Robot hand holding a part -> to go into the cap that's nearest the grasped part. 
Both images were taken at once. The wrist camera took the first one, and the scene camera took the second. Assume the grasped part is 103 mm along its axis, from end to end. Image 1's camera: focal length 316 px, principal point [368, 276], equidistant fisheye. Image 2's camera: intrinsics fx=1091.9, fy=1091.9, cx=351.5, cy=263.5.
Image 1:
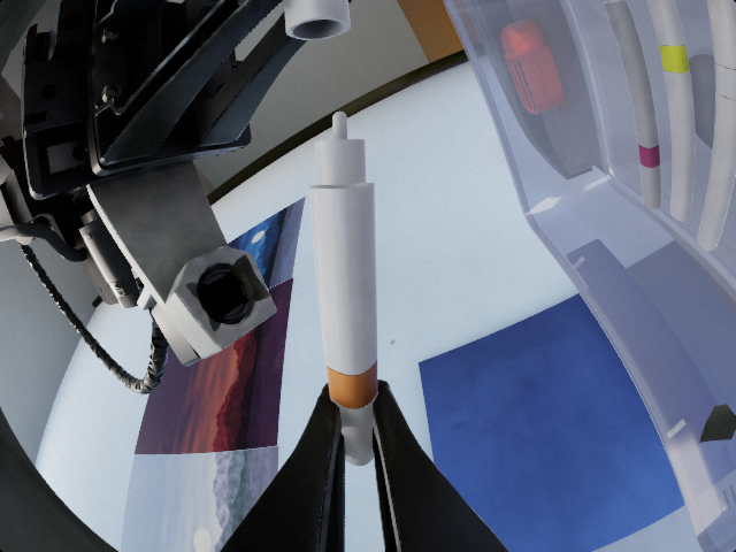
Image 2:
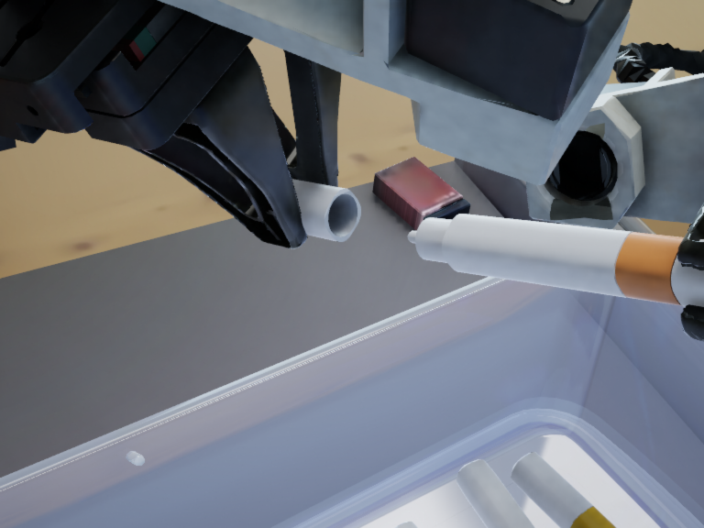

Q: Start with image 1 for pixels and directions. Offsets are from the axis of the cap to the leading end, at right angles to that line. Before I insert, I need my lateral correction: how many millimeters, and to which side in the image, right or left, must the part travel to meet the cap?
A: 3 mm, left
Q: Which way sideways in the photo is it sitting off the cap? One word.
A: right
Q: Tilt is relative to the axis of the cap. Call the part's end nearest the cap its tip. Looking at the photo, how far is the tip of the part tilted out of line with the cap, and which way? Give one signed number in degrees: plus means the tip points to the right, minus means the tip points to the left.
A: 4°
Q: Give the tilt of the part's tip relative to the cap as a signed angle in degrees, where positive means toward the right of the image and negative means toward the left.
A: +4°
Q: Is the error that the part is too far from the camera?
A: No
